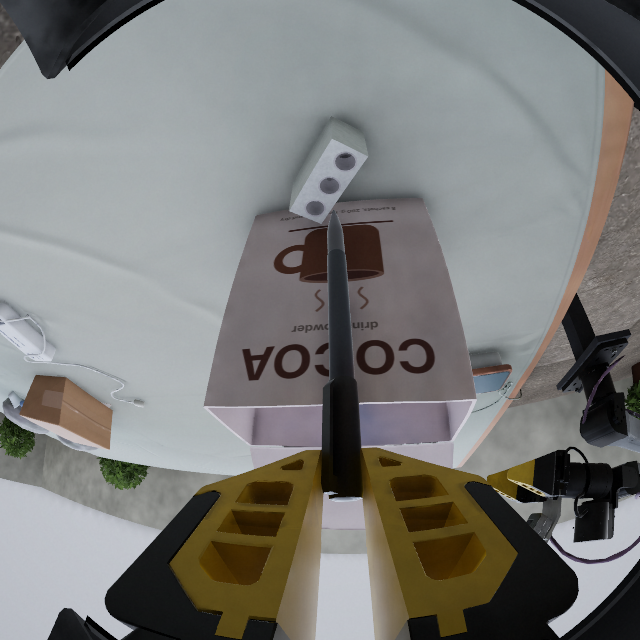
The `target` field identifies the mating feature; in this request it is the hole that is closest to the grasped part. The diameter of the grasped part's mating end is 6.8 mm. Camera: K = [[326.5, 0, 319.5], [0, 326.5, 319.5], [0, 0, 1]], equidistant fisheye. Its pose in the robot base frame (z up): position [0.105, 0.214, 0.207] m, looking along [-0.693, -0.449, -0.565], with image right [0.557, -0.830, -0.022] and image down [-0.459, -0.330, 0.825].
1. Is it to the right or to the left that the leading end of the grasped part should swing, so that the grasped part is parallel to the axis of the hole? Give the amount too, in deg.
Right, 1°

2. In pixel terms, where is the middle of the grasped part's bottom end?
[333, 210]

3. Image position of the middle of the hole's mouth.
[329, 186]

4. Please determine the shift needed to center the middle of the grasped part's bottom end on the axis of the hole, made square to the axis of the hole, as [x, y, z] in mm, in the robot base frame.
[0.9, 3.7, 0.0]

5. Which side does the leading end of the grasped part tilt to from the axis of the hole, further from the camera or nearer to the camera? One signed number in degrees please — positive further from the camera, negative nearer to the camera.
5

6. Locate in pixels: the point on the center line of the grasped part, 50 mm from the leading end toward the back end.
[336, 267]

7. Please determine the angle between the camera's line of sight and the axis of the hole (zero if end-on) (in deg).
32°

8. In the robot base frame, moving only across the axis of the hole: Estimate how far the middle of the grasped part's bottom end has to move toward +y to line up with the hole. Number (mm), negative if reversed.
4

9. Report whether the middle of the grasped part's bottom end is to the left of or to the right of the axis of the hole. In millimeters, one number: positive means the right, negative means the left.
2

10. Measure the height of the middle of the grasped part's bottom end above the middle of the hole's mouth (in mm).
22 mm

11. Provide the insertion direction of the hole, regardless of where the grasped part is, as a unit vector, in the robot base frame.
[0.00, 0.00, -1.00]

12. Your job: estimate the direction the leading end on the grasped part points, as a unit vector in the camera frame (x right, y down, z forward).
[0.01, -0.77, 0.64]

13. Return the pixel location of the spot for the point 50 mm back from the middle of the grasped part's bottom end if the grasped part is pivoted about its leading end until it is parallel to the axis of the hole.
[334, 274]

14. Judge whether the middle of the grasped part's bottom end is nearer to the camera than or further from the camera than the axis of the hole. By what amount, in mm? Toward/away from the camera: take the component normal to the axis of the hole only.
Further, 3 mm

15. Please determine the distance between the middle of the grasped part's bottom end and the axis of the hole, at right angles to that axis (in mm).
4 mm
